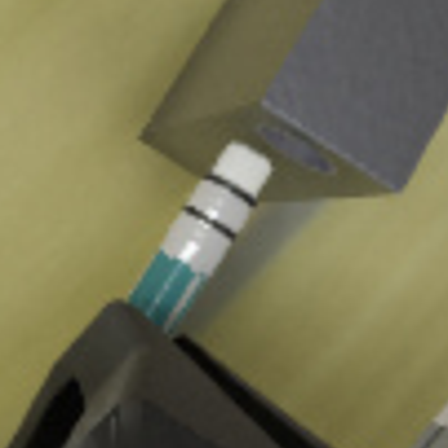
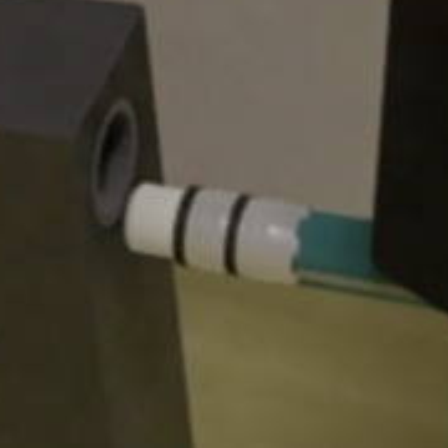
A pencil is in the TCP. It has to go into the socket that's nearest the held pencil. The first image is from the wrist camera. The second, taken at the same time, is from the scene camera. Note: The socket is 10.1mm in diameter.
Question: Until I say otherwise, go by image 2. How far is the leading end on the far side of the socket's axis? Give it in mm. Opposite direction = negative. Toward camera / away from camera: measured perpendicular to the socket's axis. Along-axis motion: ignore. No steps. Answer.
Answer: -1.3
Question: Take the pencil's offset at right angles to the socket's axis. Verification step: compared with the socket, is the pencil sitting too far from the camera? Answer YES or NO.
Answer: NO
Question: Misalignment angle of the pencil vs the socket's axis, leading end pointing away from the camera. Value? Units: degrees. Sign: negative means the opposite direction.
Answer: -2
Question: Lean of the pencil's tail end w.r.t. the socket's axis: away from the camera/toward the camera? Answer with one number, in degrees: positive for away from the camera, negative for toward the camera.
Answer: 2
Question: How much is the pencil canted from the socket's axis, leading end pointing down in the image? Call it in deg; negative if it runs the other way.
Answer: -2
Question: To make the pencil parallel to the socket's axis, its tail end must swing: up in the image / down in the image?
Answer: Up
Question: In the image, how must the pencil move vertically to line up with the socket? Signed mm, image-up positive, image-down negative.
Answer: +4.8 mm
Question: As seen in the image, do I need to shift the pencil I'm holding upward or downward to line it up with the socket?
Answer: upward
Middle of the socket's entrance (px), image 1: (296, 149)
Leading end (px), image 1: (252, 153)
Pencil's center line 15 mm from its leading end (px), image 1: (192, 249)
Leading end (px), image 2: (133, 215)
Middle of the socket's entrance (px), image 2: (115, 162)
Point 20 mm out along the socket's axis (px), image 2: (312, 190)
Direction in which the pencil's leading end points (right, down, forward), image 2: [-0.96, -0.18, 0.21]
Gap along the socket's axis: 3.0 mm
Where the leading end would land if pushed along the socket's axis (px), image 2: (104, 211)
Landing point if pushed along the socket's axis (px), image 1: (263, 134)
